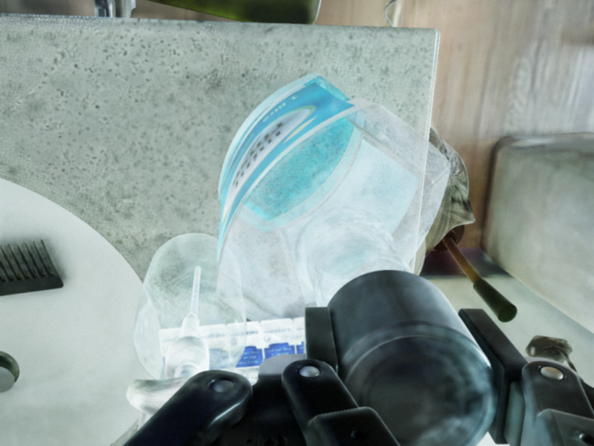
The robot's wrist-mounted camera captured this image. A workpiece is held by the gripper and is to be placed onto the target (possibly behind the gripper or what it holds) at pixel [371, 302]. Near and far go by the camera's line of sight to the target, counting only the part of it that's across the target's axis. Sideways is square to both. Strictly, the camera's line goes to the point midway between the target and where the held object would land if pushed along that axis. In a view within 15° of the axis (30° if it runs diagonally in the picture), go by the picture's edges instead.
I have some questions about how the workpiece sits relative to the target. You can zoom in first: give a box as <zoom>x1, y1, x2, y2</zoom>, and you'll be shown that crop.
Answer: <zoom>200, 116, 530, 446</zoom>
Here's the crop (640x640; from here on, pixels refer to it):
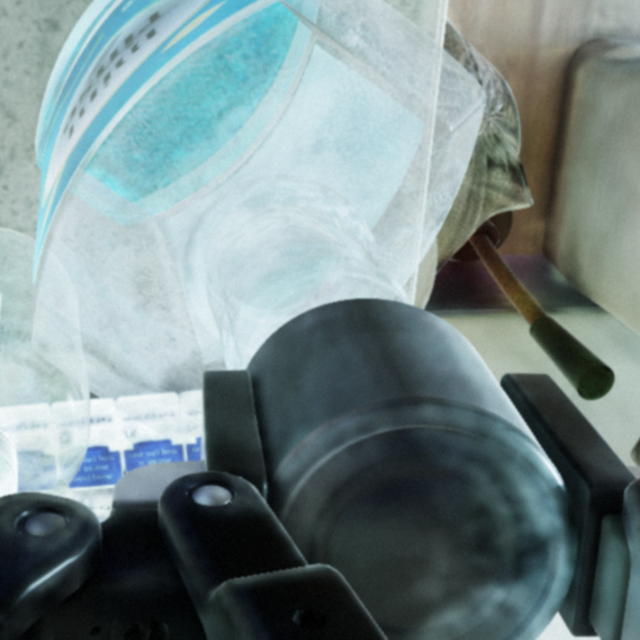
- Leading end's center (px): (364, 418)
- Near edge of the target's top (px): (290, 286)
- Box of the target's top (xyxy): [238, 274, 424, 444]
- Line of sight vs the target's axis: 32.1°
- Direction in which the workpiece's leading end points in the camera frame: [0.00, -0.21, 0.98]
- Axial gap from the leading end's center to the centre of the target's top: 20.0 mm
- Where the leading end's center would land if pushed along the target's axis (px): (332, 360)
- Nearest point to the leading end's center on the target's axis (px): (364, 420)

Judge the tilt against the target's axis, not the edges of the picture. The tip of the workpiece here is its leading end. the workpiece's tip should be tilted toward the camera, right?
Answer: yes

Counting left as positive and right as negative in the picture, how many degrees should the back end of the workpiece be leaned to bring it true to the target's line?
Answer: -2.9°

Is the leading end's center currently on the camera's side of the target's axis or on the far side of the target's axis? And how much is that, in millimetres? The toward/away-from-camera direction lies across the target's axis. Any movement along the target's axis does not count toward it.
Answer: Camera's side, 0.2 mm
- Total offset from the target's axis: 0.3 mm
